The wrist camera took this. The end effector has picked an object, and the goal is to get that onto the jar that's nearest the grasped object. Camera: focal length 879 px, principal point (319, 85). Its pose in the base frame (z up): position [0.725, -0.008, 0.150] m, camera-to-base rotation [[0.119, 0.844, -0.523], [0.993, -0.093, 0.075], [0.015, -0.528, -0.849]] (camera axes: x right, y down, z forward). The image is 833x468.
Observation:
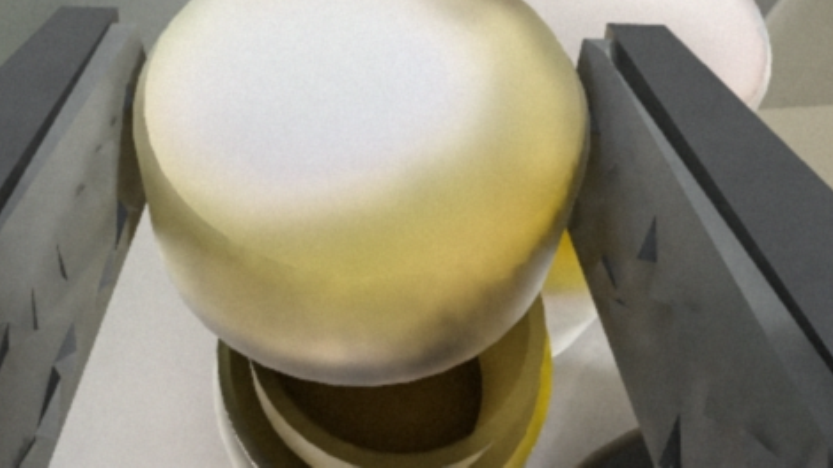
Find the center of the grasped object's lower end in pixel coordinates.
(353, 198)
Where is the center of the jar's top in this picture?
(394, 310)
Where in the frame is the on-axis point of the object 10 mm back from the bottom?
(359, 121)
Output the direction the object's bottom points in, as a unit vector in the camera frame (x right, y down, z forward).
[-0.01, 0.64, 0.76]
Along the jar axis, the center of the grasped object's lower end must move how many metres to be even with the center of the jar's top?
0.0105 m
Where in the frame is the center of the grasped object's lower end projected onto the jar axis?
(406, 267)
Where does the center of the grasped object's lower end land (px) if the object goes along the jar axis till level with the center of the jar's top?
(348, 246)
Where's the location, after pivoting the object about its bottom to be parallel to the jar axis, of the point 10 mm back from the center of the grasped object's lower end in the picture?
(360, 138)
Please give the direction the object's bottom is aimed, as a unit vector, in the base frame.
[0.14, -0.01, -0.99]
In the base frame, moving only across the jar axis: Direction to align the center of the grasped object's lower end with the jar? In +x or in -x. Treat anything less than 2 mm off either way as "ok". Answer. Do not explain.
+x
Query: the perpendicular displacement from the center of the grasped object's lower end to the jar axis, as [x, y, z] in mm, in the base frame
[6.2, 3.2, 0.0]
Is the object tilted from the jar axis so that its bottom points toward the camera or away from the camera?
toward
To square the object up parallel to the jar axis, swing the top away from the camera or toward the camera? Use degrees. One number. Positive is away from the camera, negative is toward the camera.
-8
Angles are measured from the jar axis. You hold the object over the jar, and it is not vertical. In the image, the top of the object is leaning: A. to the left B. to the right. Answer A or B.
A
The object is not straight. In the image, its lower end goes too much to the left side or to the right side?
right
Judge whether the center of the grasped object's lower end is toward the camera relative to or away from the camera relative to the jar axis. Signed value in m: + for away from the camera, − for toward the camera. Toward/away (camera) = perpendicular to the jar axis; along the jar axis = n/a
0.0048
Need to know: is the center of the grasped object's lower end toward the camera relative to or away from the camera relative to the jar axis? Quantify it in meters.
away, 0.0048 m
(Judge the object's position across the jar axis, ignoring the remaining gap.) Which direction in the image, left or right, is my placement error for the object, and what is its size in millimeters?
Left, 5.1 mm
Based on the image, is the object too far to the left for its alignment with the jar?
Yes
